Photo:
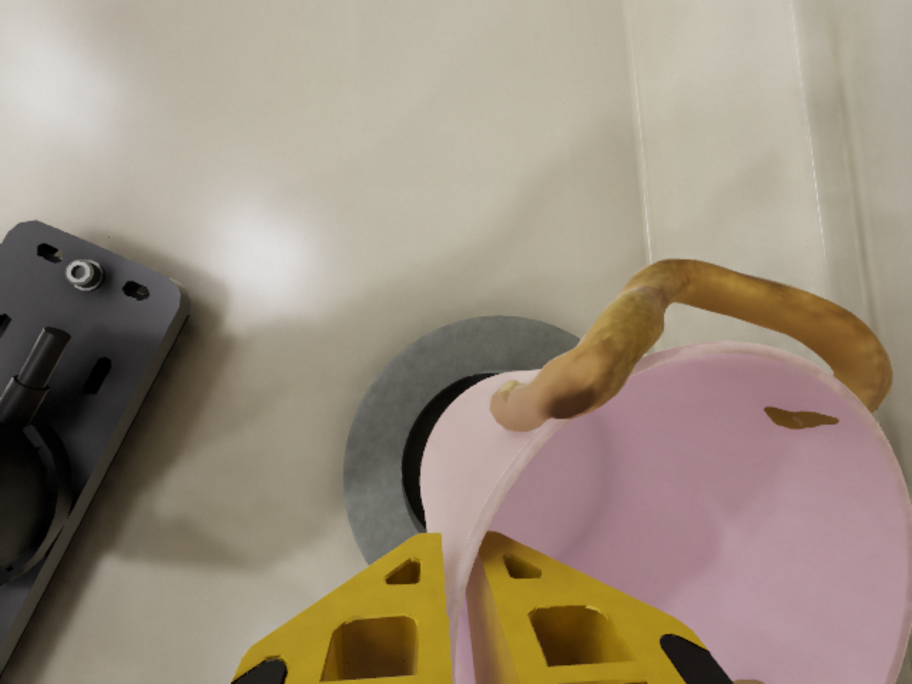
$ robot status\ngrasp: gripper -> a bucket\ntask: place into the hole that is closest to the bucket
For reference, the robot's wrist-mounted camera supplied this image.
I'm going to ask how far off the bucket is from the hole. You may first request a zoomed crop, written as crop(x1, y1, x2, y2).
crop(350, 154, 880, 684)
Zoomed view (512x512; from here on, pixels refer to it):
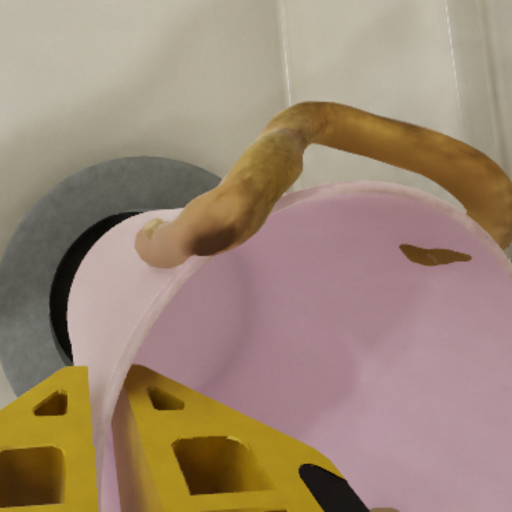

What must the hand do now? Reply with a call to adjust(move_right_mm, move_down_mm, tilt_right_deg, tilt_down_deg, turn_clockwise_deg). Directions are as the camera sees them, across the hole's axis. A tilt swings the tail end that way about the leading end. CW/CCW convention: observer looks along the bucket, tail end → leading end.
adjust(-1.7, 2.8, -11, -9, 0)
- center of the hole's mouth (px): (147, 307)
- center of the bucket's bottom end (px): (162, 306)
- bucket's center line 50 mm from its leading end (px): (235, 362)
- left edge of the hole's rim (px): (48, 308)
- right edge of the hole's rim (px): (243, 305)
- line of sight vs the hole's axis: 12.8 degrees
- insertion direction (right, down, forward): [-0.09, 0.11, 0.99]
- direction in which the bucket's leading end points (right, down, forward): [-0.27, -0.06, 0.96]

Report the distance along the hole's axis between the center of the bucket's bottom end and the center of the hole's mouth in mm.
Unclear from nearly end-on: roughly 11 to 33 mm. A side view would settle it.
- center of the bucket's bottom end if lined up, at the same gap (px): (157, 314)
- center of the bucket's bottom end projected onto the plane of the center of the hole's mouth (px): (151, 299)
